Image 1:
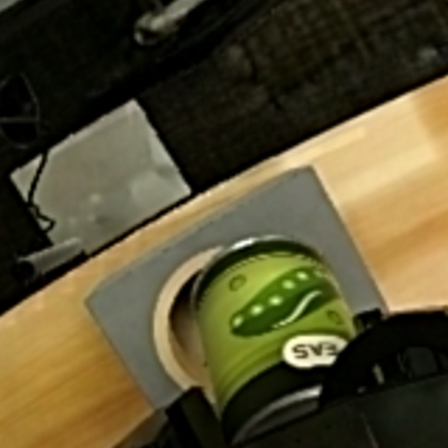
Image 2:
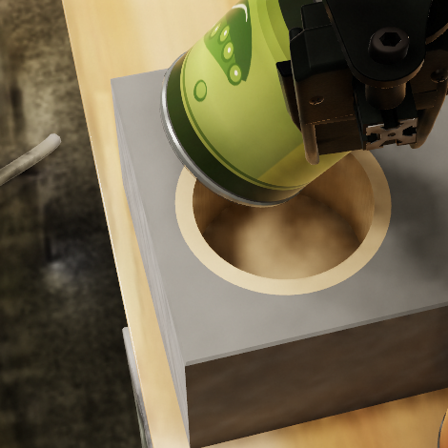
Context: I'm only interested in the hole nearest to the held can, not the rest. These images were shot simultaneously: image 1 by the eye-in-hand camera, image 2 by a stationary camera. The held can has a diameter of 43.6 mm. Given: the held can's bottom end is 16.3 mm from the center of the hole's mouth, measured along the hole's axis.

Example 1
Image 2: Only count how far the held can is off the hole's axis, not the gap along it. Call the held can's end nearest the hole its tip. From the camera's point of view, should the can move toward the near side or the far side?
Toward the near side.

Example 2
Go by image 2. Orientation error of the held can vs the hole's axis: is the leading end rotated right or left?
Left

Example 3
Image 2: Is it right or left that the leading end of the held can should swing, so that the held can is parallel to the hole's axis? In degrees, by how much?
33° right

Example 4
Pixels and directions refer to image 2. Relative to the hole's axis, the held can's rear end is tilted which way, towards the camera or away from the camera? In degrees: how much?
0°

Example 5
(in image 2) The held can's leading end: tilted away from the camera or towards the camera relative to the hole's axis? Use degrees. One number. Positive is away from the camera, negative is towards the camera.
0
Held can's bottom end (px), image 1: (262, 291)
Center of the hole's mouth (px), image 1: (235, 327)
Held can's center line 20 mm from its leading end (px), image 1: (277, 336)
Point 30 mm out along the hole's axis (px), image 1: (243, 347)
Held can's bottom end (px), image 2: (236, 127)
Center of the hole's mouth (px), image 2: (283, 200)
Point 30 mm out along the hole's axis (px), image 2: (287, 129)
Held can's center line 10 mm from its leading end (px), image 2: (259, 107)
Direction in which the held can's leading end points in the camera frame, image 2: [-0.60, 0.42, 0.68]
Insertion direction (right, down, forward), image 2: [-0.07, 0.53, 0.85]
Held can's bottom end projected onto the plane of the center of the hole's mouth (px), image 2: (236, 165)
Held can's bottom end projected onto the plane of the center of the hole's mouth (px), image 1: (256, 284)
